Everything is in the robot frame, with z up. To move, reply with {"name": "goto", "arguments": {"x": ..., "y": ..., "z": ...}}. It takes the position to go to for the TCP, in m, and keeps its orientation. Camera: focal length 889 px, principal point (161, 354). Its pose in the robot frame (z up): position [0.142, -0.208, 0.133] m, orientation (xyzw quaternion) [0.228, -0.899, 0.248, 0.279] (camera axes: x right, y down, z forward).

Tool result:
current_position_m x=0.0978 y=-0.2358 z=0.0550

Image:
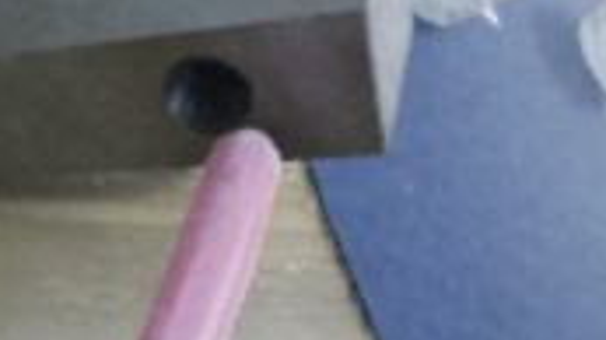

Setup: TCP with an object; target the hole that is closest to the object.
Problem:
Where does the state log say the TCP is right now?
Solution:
x=0.0978 y=-0.2358 z=0.0550
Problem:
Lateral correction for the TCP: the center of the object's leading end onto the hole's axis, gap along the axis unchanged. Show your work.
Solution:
Now at x=0.0978 y=-0.2358 z=0.0550
Move by x=0.0080 y=0.0000 z=-0.0031
x: 0.0978 + 0.0080 = 0.1058
y: -0.2358 + 0.0000 = -0.2358
z: 0.0550 - 0.0031 = 0.0519
So: {"name": "goto", "arguments": {"x": 0.1058, "y": -0.2358, "z": 0.0519}}
